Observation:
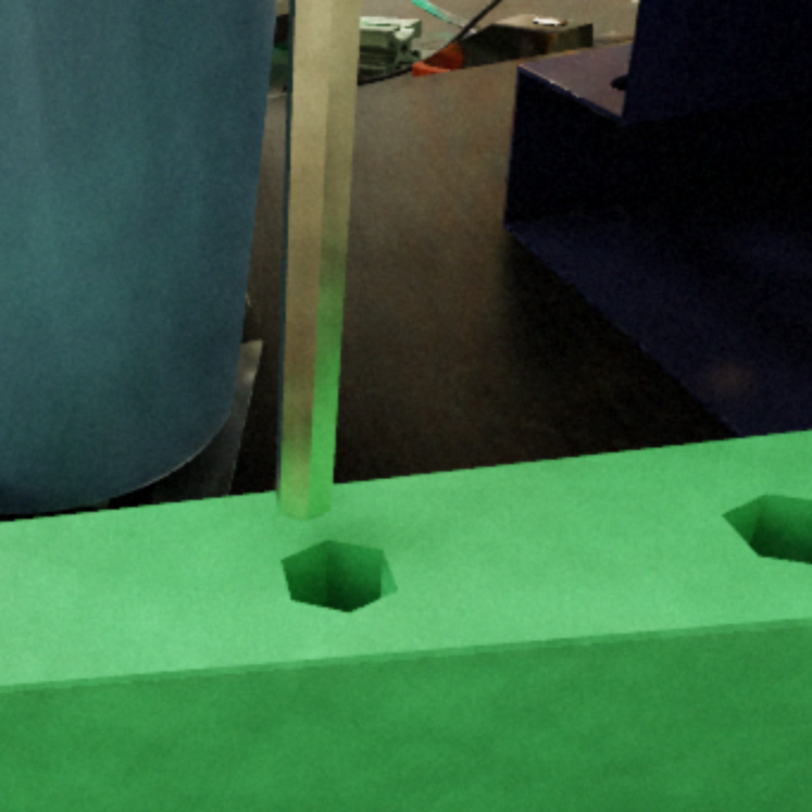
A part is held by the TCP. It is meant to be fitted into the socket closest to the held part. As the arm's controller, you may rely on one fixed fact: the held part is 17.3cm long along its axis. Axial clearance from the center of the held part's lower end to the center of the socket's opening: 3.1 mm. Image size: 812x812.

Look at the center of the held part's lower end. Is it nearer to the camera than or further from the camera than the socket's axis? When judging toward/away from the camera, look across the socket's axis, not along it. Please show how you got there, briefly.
Lower end at (302,511), socket at (337,574)
Gap along the axis ≈ 3.1 mm
Pushed straight in, it lands at (303,541)
Its miss has a component of 33.1 px further from the camera
Scale that way ≈ 7.7 px/mm
Offset = 33.1 / 7.7 = 4.3 mm
=> Further
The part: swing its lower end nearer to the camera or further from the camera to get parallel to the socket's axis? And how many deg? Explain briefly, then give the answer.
If it were straight, the part would be seen about 54° from end-on
It's seen about 57° from end-on
Its top leans 57 - 54 = 3° further from the camera, so its lower end points nearer to the camera
=> Further, 3 degrees
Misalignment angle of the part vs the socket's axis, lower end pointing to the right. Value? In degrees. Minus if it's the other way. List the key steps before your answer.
Lower end at (302,511)
30 mm back along its center line: (324,124)
If it were straight, that would be at (291,134)
The difference has a component of 32.5 px to the right
At about 16.33 px/mm, that's 32.5 / 16.33 = 2.0 mm
Its top leans asin(2.0 / 30) = 4° that way, so its lower end points to the left
=> -4
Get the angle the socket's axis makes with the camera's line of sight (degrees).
50 degrees
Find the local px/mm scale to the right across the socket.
13.4
